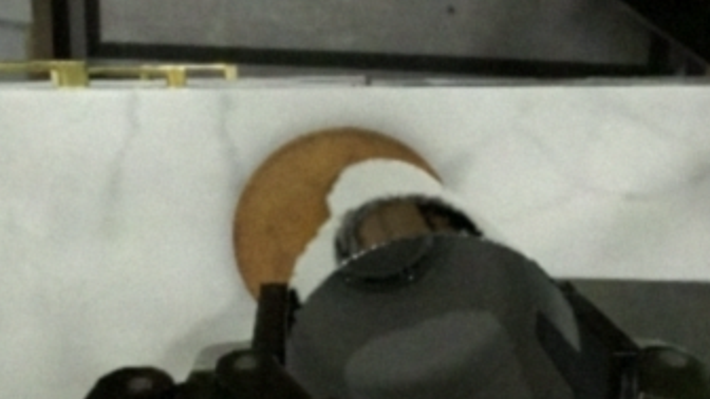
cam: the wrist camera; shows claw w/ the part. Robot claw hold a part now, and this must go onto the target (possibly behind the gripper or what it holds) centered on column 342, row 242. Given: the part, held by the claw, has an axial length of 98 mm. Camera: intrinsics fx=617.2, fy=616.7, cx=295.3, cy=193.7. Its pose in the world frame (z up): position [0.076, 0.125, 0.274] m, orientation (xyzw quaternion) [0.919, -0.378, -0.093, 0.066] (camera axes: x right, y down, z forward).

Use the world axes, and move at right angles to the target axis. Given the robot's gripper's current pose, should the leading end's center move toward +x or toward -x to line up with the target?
-x
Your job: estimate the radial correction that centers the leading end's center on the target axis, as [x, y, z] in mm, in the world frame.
[-21.4, -1.5, 0.0]
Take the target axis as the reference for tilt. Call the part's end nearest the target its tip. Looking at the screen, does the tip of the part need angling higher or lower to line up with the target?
Lower
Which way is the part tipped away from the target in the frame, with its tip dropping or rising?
rising
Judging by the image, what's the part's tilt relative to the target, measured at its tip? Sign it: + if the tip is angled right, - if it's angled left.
-7.0°
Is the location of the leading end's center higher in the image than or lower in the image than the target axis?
Higher
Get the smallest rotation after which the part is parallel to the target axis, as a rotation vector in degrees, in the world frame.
[-9, -1, 0]
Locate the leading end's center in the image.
(376, 226)
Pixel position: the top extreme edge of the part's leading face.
(378, 165)
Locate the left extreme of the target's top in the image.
(232, 238)
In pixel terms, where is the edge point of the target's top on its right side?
(458, 245)
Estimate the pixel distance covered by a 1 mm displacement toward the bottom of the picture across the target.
2.2
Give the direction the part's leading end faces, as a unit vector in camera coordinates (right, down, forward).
[0.00, -0.29, 0.96]
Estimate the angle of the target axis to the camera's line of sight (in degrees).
15.7°
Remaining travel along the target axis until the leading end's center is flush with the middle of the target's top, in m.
Unclear from this far: probably 0.026 to 0.054 m. A closer look would settle it.
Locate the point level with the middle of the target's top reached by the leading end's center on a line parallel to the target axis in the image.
(375, 206)
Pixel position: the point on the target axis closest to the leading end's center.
(338, 266)
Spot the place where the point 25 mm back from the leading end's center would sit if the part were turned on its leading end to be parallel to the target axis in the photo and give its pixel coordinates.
(376, 244)
